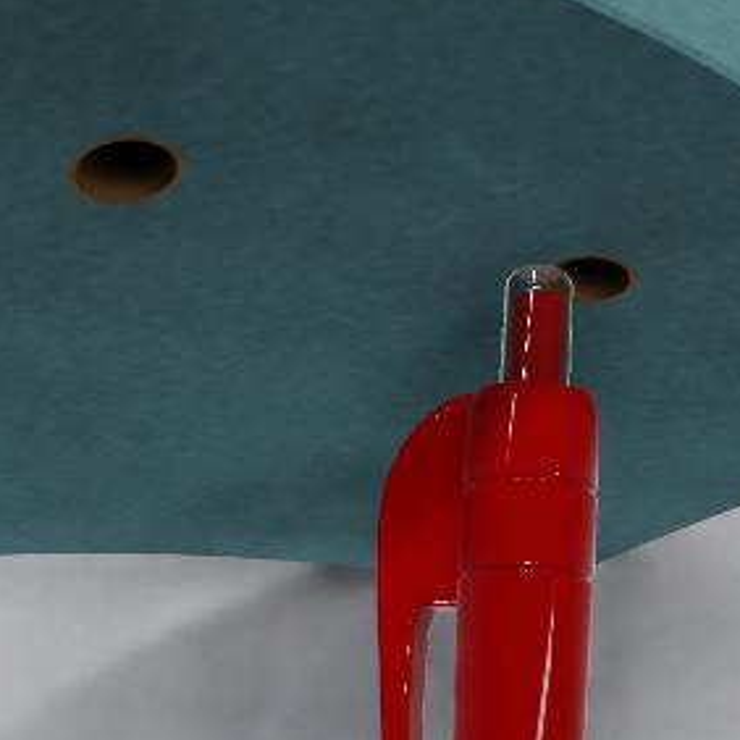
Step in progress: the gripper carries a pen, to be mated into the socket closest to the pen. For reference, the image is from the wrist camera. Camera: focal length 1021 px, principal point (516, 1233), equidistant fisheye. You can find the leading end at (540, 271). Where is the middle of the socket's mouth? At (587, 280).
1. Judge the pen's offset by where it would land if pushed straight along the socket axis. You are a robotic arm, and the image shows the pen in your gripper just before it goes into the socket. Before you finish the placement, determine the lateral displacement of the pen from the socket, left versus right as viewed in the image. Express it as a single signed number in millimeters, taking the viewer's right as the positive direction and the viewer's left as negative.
-3.7 mm
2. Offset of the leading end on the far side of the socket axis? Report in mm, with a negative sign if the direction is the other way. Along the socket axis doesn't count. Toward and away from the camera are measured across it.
-4.0
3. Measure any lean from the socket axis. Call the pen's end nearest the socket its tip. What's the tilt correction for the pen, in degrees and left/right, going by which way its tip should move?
6° left
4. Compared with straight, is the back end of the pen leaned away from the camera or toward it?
Away from the camera
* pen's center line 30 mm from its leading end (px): (525, 604)
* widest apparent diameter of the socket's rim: 85 px
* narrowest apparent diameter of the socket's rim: 43 px
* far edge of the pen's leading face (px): (542, 282)
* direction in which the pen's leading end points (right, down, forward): [0.04, -0.87, -0.50]
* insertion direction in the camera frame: [-0.05, -0.95, -0.30]
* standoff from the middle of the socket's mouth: 1.6 mm
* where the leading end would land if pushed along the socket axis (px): (539, 257)
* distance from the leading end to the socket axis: 5.5 mm
